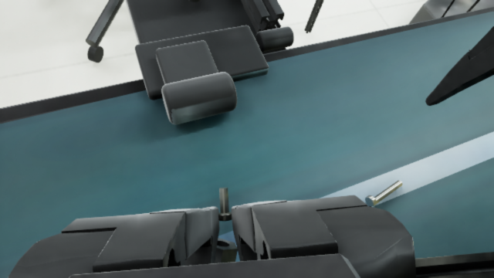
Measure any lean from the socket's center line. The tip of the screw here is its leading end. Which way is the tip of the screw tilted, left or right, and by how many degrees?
Right, 14 degrees
